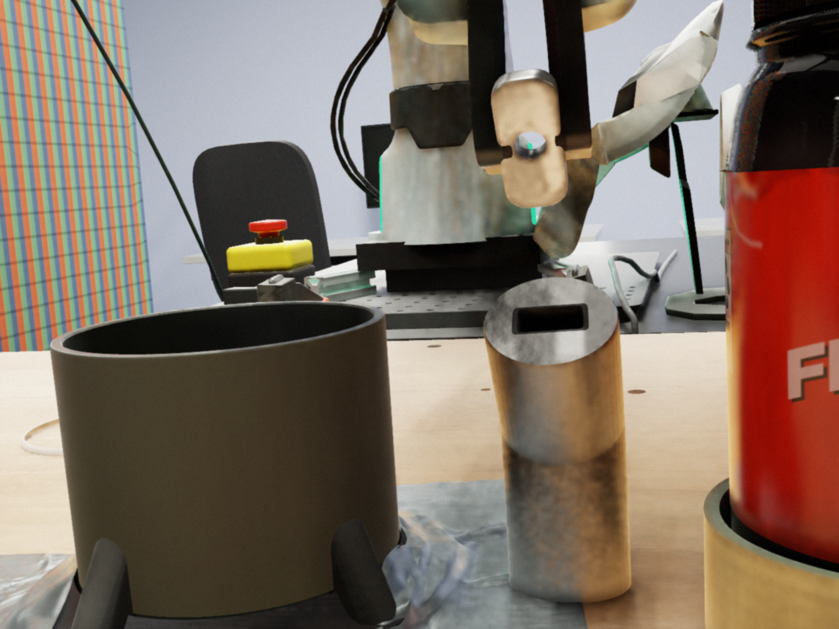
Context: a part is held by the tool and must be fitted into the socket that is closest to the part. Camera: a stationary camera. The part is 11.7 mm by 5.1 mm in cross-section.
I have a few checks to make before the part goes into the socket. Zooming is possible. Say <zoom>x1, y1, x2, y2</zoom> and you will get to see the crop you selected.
<zoom>280, 50, 680, 450</zoom>
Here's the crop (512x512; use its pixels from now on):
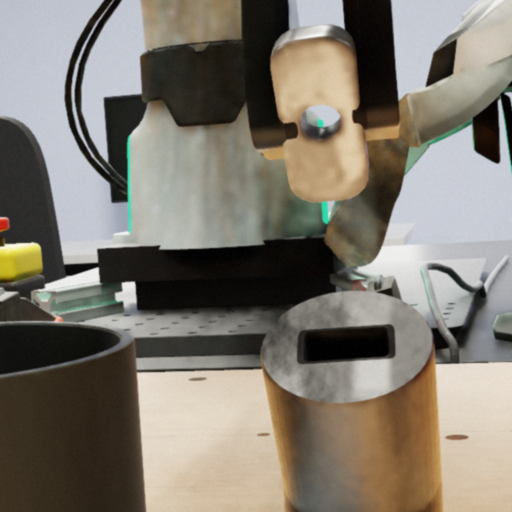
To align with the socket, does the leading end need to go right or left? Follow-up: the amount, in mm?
Left, 0.6 mm
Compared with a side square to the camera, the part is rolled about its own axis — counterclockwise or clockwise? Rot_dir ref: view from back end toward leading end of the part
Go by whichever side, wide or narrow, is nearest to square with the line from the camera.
Clockwise
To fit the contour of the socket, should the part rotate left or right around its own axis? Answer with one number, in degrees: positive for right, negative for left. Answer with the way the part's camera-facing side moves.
1
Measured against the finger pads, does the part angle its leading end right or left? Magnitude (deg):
0°
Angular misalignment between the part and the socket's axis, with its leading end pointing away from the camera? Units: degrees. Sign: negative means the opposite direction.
-6
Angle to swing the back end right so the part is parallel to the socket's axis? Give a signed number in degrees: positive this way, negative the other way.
1
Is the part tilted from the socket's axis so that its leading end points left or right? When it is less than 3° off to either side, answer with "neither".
neither
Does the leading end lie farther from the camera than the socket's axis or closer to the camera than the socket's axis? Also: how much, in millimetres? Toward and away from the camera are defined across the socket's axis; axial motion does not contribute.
Closer, 4.4 mm
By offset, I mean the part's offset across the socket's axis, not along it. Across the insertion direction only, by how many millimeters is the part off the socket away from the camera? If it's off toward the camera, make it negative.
-4.4 mm
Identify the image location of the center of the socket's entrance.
[345, 344]
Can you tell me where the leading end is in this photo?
[331, 194]
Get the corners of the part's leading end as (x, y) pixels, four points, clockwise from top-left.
[299, 189], [365, 183], [365, 199], [297, 206]
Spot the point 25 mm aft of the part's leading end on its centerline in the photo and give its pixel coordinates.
[309, 34]
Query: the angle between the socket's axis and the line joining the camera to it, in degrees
49°
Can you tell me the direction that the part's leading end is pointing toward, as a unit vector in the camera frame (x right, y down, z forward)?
[0.19, 0.82, 0.54]
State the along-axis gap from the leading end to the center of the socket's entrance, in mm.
33.4 mm
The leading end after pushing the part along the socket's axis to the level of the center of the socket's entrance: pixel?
[351, 361]
